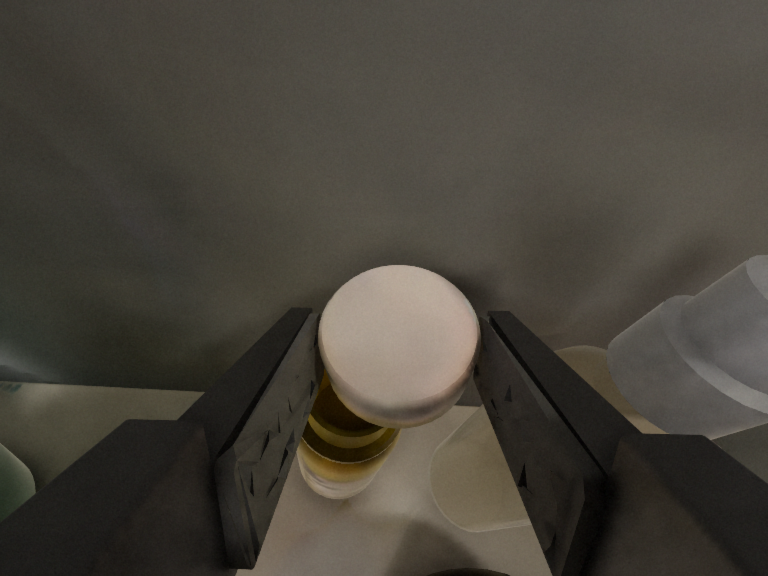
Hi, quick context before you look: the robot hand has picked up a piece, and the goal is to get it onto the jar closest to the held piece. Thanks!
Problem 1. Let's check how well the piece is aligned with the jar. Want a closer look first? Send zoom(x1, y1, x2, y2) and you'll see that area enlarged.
zoom(250, 210, 510, 470)
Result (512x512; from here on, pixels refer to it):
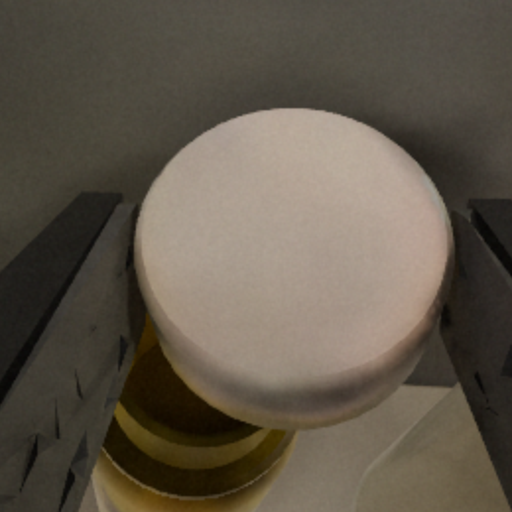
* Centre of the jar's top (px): (205, 344)
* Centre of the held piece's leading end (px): (291, 285)
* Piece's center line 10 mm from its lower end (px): (292, 243)
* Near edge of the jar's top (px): (172, 443)
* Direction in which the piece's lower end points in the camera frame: [0.02, 0.59, 0.81]
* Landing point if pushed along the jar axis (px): (265, 351)
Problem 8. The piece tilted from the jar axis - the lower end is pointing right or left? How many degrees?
9° right
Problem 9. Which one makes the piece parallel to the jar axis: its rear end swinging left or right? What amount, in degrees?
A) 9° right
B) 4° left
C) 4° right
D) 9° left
A
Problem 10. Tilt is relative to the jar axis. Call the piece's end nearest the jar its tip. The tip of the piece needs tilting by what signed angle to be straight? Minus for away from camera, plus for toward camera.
+6°
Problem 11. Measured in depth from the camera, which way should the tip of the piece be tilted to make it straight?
Toward the camera
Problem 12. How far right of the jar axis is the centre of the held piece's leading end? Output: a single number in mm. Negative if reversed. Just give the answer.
8.1
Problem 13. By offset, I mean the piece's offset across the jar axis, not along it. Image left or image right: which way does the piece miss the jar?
Image right
